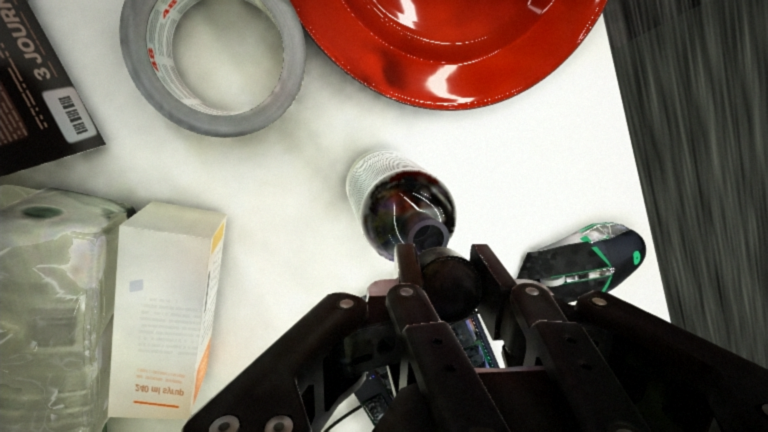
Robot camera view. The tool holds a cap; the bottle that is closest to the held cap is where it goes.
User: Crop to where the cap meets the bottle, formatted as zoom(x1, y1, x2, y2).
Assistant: zoom(340, 170, 470, 300)
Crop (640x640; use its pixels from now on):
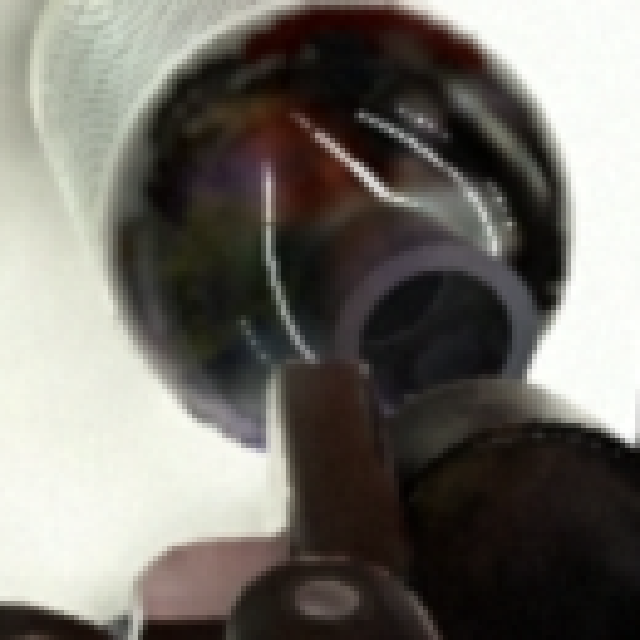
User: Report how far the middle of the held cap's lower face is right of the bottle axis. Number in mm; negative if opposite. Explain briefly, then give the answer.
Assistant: Leading end at [485, 528], bottle at [435, 344]
Gap along the axis ≈ 38.1 mm
Pushed straight on, it lands at [369, 368]
Its miss has a component of 66.4 px left
Scale that way ≈ 9.27 px/mm
Offset = 66.4 / 9.27 = 7.2 mm
=> -7.2
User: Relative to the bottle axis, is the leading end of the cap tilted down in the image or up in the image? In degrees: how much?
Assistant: down, 12°
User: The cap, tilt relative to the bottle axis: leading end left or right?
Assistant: right
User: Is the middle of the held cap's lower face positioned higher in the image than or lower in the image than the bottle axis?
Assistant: lower
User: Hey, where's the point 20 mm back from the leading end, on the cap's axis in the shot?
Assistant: [537, 593]
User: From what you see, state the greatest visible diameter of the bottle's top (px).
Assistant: 212 px
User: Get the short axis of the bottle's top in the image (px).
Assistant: 189 px
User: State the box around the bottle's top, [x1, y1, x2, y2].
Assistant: [333, 243, 537, 440]
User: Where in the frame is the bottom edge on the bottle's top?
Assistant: [432, 442]
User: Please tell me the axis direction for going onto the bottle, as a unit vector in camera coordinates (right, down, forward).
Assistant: [-0.19, -0.30, 0.94]
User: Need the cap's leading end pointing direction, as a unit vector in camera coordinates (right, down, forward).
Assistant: [-0.06, -0.09, 0.99]
